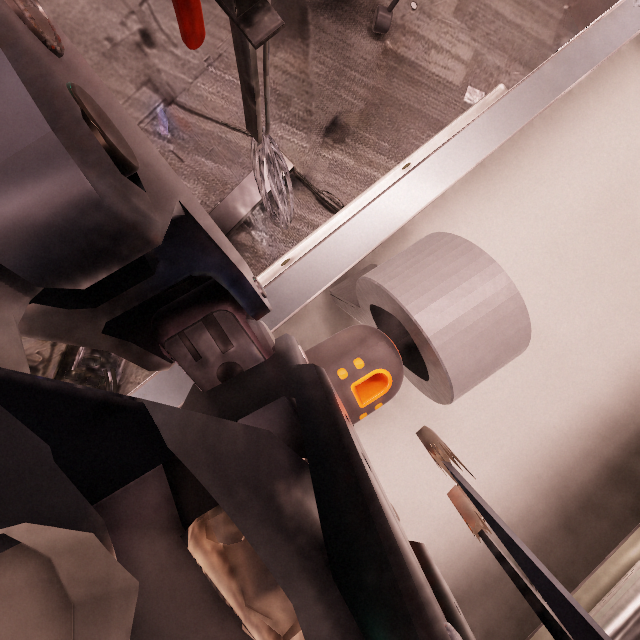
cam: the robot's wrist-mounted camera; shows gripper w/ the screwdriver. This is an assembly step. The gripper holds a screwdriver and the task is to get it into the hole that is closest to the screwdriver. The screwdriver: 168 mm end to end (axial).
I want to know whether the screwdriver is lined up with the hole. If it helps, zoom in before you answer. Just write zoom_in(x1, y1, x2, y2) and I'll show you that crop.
zoom_in(300, 280, 430, 410)
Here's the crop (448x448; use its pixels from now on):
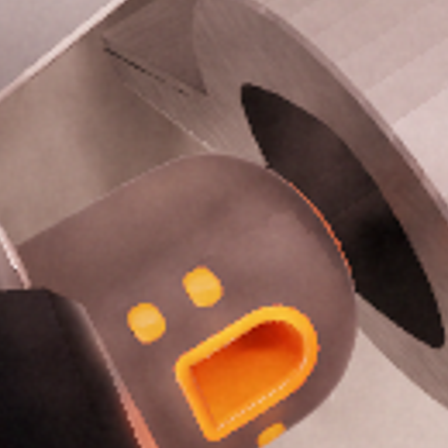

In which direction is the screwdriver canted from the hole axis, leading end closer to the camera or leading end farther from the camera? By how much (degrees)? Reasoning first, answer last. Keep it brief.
If it were straight, the screwdriver would be seen about 76° from end-on
It's seen about 69° from end-on
Its tail end leans 76 - 69 = 7° closer to the camera, so its leading end points farther from the camera
Answer: 7 degrees farther

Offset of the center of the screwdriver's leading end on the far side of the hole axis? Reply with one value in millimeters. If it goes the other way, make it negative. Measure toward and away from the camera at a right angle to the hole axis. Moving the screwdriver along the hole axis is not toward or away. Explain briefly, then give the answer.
Leading end at [317, 230], hole at [335, 211]
Gap along the axis ≈ 3.8 mm
Pushed straight in, it lands at [344, 212]
Its miss has a component of 7.2 px closer to the camera
Scale that way ≈ 2.34 px/mm
Offset = 7.2 / 2.34 = 3.1 mm
Answer: -3.1

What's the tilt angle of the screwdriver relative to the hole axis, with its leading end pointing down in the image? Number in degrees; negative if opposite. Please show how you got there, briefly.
Leading end at [317, 230]
20 mm back along its center line: [172, 323]
If it were straight, that would be at [171, 327]
The difference has a component of 3.5 px up in the image
At about 9.2 px/mm, that's 3.5 / 9.2 = 0.4 mm
Its tail end leans asin(0.4 / 20) = 1° that way, so its leading end points down in the image
Answer: 1
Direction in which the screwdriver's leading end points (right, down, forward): [0.85, -0.49, 0.21]
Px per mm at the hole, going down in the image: 8.7
